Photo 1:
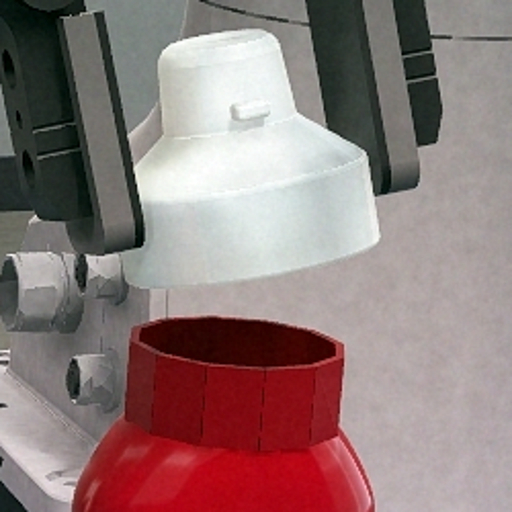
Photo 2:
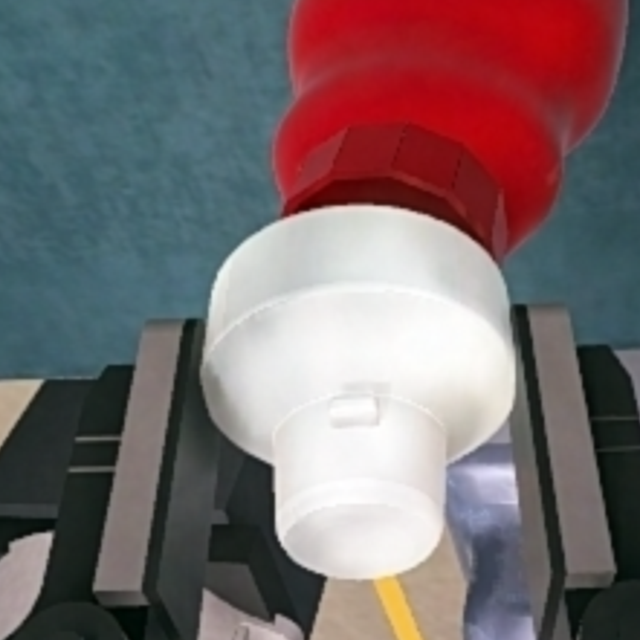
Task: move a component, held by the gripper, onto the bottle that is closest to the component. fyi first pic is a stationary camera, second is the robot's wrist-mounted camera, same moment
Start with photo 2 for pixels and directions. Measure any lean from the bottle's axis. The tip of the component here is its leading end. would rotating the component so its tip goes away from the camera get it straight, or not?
yes
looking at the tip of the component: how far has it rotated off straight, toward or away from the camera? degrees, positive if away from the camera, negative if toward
-4°
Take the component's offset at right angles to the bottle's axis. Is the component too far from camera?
No
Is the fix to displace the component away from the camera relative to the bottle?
Yes
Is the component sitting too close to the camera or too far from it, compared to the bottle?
Too close
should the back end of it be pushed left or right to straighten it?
left
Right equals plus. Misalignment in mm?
-1.3 mm
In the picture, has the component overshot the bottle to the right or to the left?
It has overshot to the left.
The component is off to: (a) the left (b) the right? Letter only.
a
